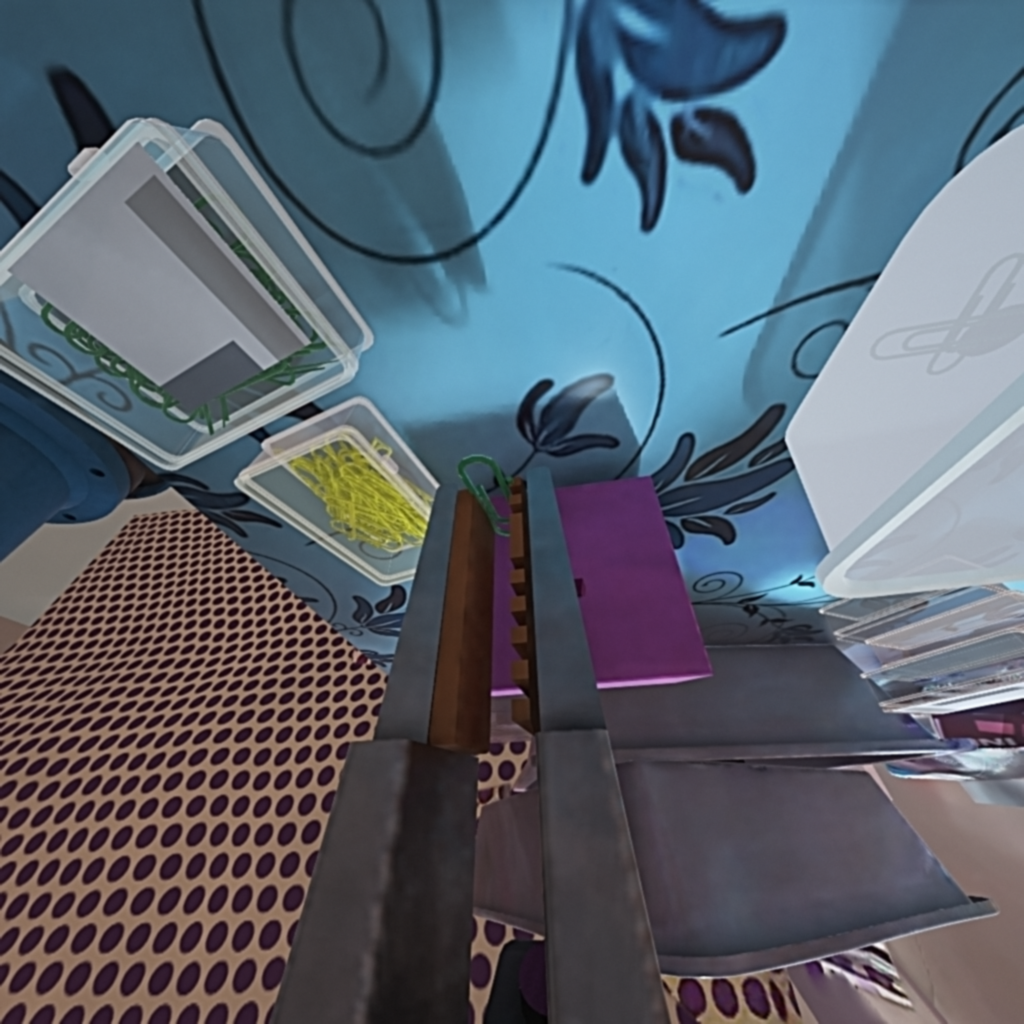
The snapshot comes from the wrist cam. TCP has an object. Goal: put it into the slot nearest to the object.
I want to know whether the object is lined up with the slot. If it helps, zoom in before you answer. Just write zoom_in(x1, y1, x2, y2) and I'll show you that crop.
zoom_in(420, 390, 640, 610)
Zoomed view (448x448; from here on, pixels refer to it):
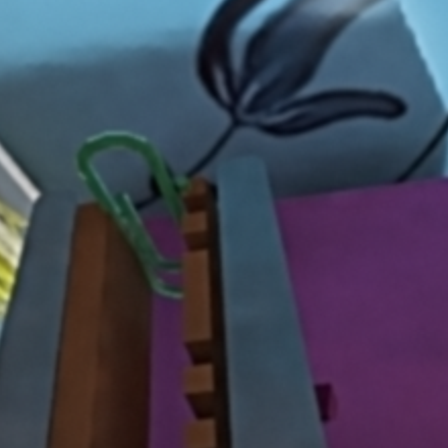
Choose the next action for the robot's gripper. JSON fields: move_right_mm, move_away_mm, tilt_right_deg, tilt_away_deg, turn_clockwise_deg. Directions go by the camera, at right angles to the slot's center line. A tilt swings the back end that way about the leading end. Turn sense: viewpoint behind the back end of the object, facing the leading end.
{"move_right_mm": 9.1, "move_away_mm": -5.1, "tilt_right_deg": 3, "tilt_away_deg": 1, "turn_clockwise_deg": -1}
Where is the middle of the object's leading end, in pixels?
[194, 293]
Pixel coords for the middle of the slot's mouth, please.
[294, 404]
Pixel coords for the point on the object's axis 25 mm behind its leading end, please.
[130, 167]
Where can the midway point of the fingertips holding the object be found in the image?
[167, 237]
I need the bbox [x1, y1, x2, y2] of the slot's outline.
[250, 382, 340, 427]
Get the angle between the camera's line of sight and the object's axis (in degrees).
27°
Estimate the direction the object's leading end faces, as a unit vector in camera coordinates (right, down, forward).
[0.21, 0.46, 0.86]
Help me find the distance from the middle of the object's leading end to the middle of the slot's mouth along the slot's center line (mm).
32.2 mm
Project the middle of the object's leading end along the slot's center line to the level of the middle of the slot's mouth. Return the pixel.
[226, 384]
